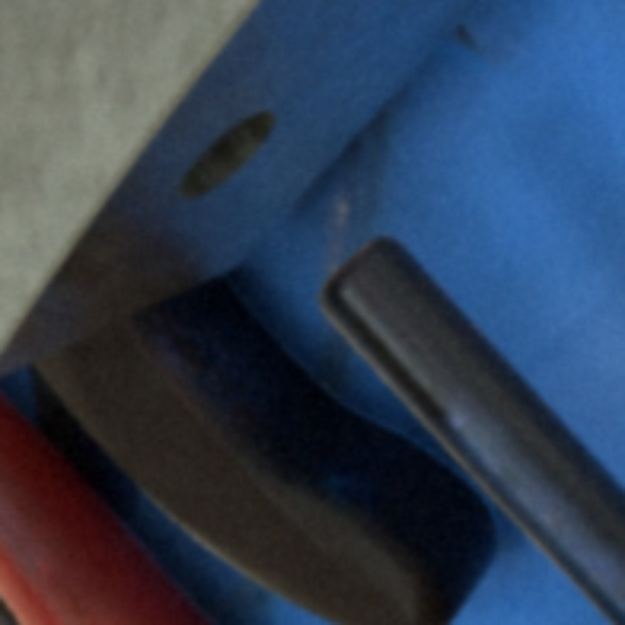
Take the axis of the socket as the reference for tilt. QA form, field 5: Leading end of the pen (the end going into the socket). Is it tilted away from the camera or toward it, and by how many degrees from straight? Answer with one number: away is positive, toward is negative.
-7°
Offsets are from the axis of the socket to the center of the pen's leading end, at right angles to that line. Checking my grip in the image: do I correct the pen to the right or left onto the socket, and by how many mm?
Left, 2.1 mm
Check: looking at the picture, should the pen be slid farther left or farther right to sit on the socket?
Farther left
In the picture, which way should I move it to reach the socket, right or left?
left
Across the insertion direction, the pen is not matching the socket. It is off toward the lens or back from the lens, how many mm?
Back from the lens, 7.5 mm.
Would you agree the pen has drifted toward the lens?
No
